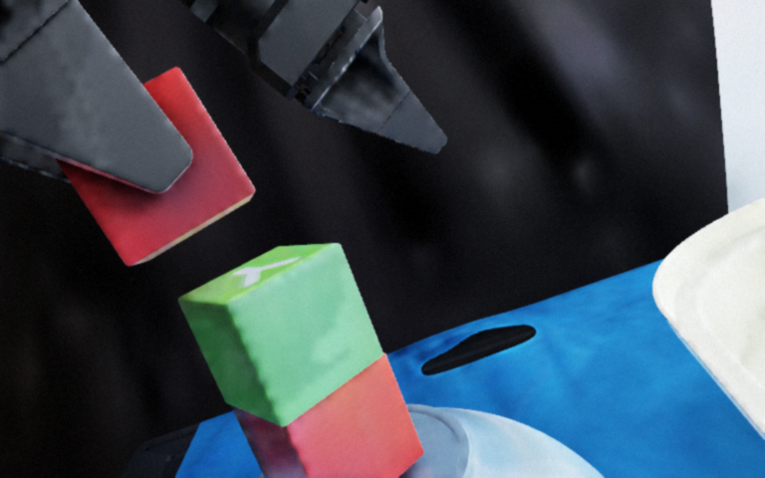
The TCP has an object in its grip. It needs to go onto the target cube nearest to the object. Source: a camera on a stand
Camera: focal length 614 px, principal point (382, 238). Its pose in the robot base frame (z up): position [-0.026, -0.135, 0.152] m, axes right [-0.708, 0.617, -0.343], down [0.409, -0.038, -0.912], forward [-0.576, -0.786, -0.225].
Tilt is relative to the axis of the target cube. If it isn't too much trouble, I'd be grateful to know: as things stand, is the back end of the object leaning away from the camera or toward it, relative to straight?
Away
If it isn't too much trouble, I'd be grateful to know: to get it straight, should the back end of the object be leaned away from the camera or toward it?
Toward
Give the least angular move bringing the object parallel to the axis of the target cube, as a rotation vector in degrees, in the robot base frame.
[-10, -5, 0]
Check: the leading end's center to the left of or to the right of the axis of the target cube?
left
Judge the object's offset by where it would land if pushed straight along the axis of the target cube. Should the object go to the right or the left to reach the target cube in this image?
The right
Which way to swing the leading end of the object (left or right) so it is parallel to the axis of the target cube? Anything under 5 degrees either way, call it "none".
left
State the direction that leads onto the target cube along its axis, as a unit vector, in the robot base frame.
[0.00, 0.00, -1.00]
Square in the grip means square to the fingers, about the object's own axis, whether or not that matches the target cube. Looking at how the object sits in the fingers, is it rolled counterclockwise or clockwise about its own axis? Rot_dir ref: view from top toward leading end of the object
clockwise
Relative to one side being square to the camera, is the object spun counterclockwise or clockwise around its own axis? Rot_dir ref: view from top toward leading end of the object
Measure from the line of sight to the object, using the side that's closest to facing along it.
clockwise
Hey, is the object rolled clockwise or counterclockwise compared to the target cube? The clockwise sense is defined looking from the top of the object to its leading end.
clockwise
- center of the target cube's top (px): (256, 270)
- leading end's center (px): (197, 229)
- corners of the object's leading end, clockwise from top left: (126, 268), (257, 191), (251, 199), (146, 262)
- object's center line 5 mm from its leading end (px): (184, 210)
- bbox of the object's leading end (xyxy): [126, 191, 257, 268]
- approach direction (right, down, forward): [0.34, 0.91, 0.23]
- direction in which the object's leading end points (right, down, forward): [0.51, 0.85, 0.13]
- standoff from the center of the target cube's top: 13 mm
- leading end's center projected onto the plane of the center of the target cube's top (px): (221, 283)
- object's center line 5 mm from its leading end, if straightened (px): (187, 209)
